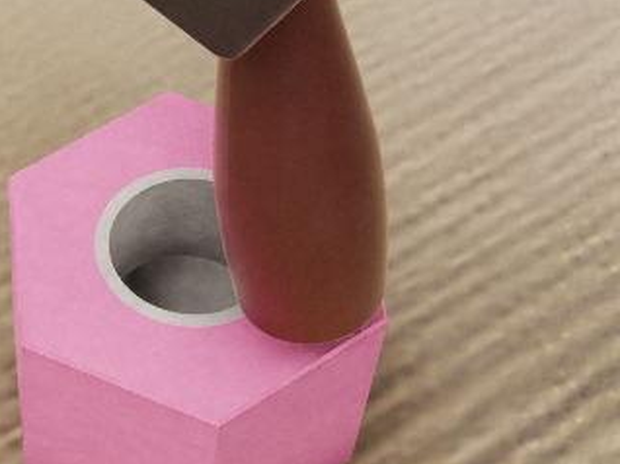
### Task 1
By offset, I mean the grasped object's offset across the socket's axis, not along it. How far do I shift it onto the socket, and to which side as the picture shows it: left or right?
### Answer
14.4 mm to the left
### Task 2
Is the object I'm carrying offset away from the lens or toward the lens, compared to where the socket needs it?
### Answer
It's offset toward the lens.
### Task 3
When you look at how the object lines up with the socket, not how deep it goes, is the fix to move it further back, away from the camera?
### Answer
Yes
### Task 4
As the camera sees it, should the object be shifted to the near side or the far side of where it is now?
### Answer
the far side
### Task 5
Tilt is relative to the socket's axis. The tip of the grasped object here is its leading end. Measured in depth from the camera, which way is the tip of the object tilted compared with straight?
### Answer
Toward the camera
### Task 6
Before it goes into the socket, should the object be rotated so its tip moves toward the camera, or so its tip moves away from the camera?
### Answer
It should be rotated so its tip moves away from the camera.
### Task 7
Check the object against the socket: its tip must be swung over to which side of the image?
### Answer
Left
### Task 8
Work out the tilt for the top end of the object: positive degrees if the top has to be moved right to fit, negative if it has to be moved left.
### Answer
+10°
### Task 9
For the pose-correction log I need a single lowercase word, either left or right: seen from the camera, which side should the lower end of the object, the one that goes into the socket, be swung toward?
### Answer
left
